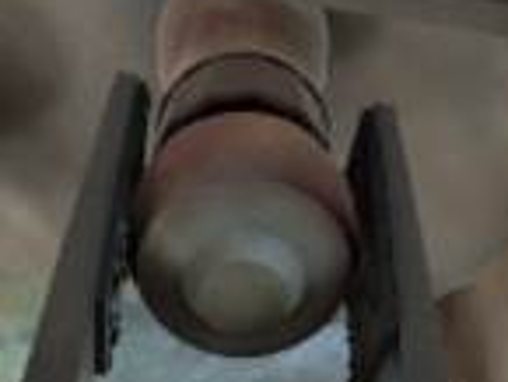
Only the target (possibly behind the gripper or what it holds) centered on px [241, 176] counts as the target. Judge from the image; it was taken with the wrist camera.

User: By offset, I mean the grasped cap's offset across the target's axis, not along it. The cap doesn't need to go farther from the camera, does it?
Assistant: No, it doesn't.
